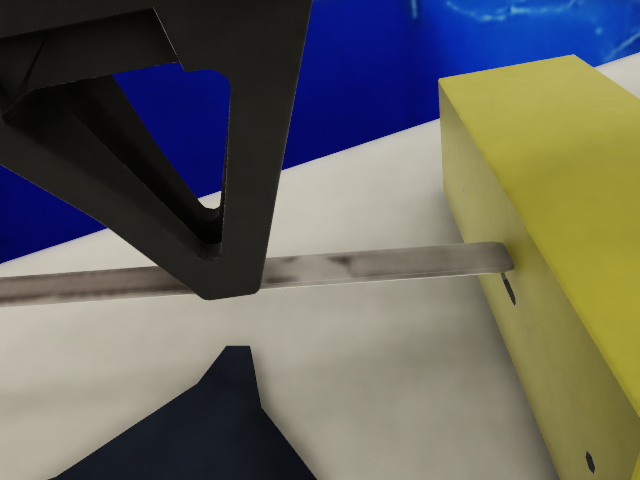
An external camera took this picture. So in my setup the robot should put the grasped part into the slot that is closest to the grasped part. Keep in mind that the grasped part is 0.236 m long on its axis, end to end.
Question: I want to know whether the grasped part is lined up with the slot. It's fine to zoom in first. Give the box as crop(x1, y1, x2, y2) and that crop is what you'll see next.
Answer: crop(390, 140, 580, 330)
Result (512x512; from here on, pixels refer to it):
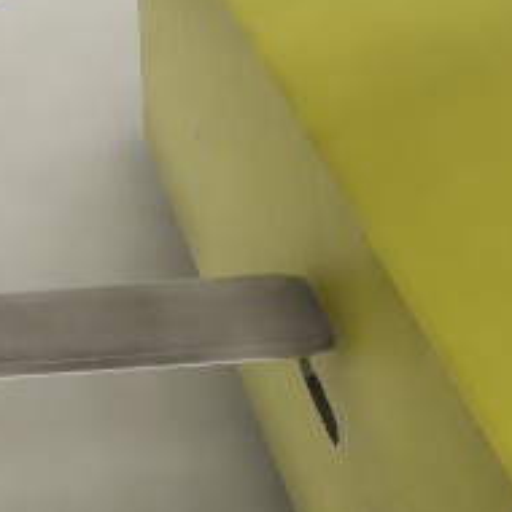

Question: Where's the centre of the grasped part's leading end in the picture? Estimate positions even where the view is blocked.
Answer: (317, 311)

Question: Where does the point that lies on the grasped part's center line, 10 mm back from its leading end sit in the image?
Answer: (208, 319)

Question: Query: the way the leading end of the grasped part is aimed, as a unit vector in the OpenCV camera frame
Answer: [1.00, -0.07, -0.04]

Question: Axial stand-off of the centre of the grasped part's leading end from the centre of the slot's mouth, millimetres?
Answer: 0.3 mm

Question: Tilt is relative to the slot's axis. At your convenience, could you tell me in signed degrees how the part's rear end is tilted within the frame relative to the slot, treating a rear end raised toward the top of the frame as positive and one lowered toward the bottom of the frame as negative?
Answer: +4°

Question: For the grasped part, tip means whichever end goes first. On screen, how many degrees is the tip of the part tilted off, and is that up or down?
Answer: 4°, down

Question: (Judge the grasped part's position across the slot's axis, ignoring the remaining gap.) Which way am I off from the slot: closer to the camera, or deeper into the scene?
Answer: Closer to the camera.

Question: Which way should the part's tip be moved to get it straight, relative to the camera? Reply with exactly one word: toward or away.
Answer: toward

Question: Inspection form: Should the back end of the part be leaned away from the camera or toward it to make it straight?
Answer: The back end should be leaned 4° away from the camera.
